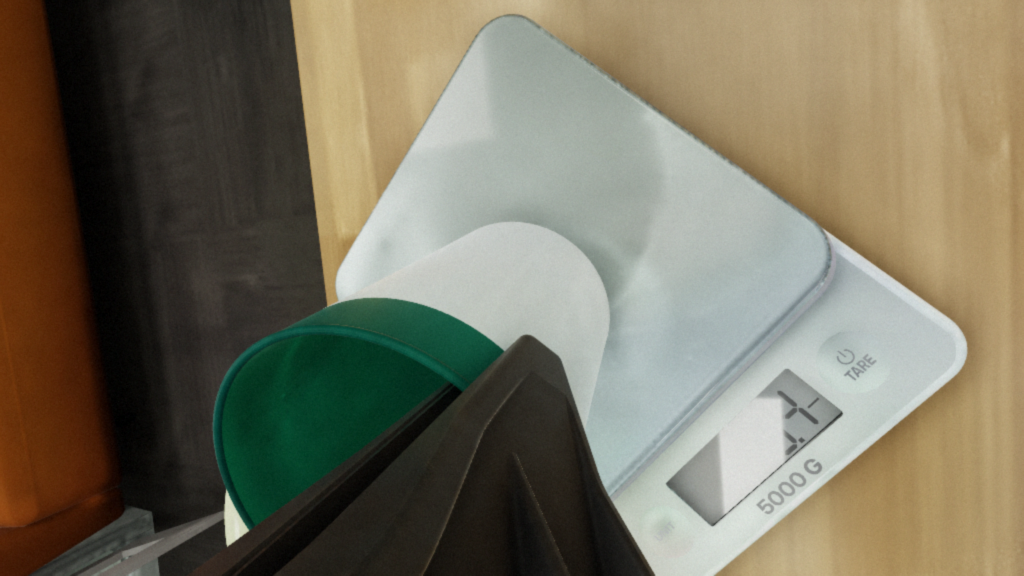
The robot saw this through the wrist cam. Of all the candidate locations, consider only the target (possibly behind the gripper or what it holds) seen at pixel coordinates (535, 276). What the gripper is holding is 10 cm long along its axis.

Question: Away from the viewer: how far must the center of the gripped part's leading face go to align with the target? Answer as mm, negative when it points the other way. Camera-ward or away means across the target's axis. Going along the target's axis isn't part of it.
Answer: -4.1
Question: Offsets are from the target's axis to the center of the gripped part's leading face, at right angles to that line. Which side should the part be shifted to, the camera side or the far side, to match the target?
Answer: The camera side, 4.1 mm.
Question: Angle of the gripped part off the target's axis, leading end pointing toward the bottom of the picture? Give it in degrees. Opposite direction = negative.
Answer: -14.0
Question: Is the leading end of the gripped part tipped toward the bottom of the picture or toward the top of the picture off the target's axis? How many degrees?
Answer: up, 14.0°
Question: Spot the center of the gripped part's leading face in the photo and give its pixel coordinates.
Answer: (520, 308)
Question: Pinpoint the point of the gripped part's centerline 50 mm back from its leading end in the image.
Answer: (467, 376)
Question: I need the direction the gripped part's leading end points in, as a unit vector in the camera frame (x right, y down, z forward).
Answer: [0.31, -0.34, 0.89]
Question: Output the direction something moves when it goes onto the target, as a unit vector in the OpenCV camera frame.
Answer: [0.38, -0.11, 0.92]
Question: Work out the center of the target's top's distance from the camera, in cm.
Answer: 20.1 cm
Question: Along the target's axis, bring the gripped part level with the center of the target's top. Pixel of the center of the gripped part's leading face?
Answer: (533, 303)
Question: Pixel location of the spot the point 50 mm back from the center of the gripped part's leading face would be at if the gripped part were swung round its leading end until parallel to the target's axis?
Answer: (453, 335)
